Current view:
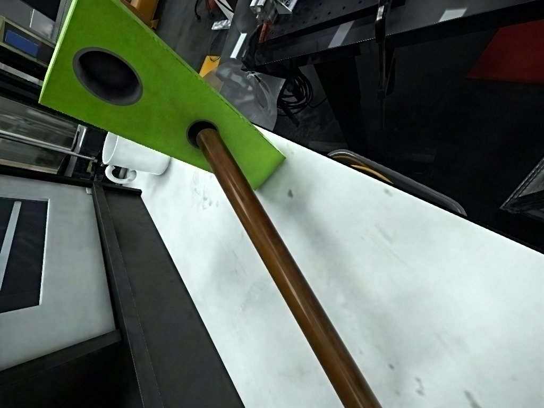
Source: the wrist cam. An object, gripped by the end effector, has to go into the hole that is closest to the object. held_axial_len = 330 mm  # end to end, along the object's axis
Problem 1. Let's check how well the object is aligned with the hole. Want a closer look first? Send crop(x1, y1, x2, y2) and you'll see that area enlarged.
crop(150, 100, 250, 200)
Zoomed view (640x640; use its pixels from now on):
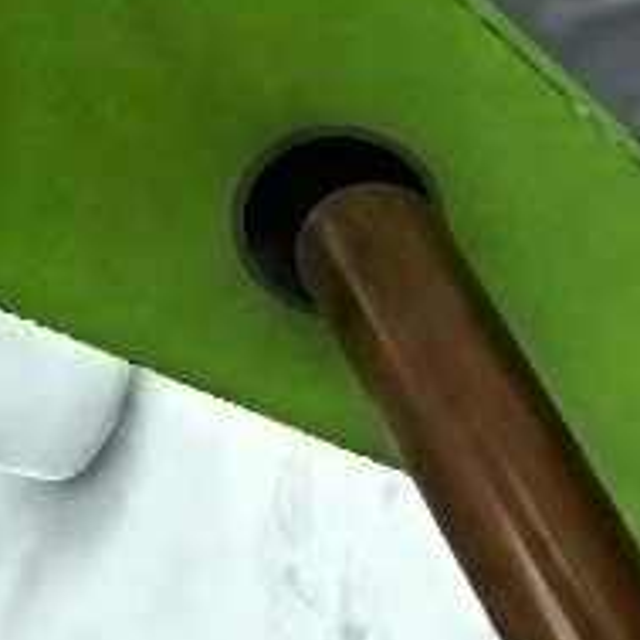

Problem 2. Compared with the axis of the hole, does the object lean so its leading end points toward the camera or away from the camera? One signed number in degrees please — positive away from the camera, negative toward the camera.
-8

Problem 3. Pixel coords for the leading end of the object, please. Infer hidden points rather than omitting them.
[367, 237]

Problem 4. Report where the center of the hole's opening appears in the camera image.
[344, 228]

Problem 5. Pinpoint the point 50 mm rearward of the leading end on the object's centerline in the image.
[571, 591]

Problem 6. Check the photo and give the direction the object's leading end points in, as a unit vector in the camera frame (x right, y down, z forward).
[-0.51, -0.79, 0.35]

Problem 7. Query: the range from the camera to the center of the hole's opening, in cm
13.8 cm

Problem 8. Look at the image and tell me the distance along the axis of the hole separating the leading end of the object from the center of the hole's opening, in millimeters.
3.3 mm

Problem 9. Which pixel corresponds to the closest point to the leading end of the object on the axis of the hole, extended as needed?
[354, 244]

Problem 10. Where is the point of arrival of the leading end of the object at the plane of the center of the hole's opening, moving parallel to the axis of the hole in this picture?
[357, 221]
